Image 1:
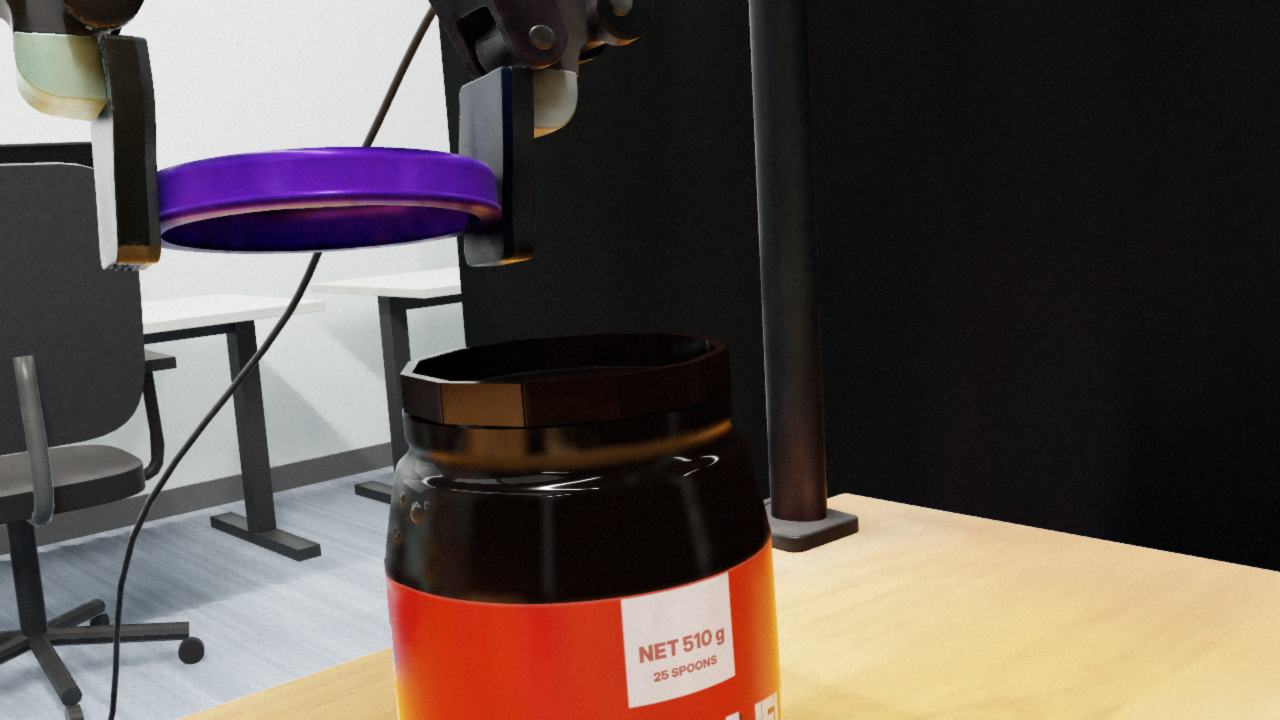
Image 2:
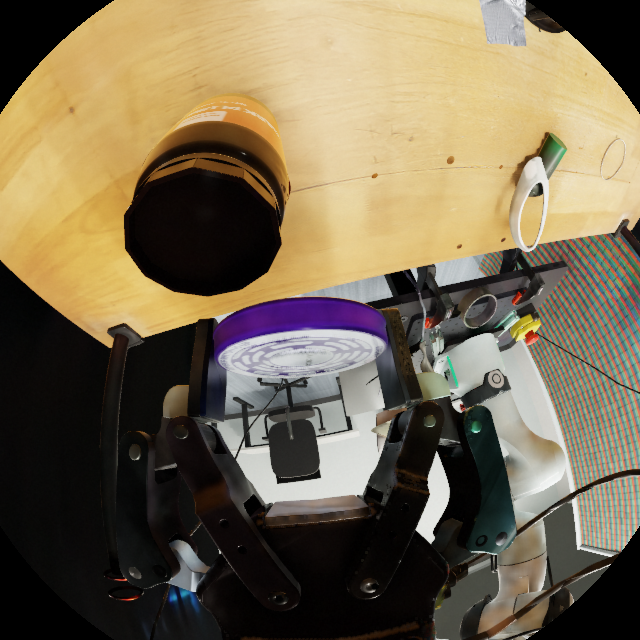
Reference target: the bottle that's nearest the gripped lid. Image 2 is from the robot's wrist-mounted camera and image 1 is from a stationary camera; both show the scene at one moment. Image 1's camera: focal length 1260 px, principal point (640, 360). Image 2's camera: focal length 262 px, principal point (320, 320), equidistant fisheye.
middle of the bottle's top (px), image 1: (564, 354)
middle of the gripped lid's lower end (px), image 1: (325, 230)
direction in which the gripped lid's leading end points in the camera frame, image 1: [0.09, 1.00, -0.02]
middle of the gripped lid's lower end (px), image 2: (300, 337)
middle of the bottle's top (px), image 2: (199, 244)
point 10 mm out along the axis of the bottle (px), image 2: (195, 264)
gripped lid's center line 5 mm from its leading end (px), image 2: (301, 350)
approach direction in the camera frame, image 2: [-0.18, -0.83, 0.53]
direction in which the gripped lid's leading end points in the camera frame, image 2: [-0.10, -0.91, 0.40]
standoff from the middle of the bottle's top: 24.8 mm
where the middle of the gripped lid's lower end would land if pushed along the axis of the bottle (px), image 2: (292, 288)
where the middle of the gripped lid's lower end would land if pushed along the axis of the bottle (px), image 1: (338, 360)
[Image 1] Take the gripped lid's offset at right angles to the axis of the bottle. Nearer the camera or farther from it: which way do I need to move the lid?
Nearer the camera.
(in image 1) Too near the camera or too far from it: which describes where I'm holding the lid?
Too far from it.
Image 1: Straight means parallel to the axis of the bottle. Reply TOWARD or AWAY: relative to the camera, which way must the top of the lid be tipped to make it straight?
TOWARD
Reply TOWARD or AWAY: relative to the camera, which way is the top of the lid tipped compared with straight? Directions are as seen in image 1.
AWAY
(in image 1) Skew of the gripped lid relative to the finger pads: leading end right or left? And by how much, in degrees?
right, 1°
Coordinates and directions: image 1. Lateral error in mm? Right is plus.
-41.8 mm
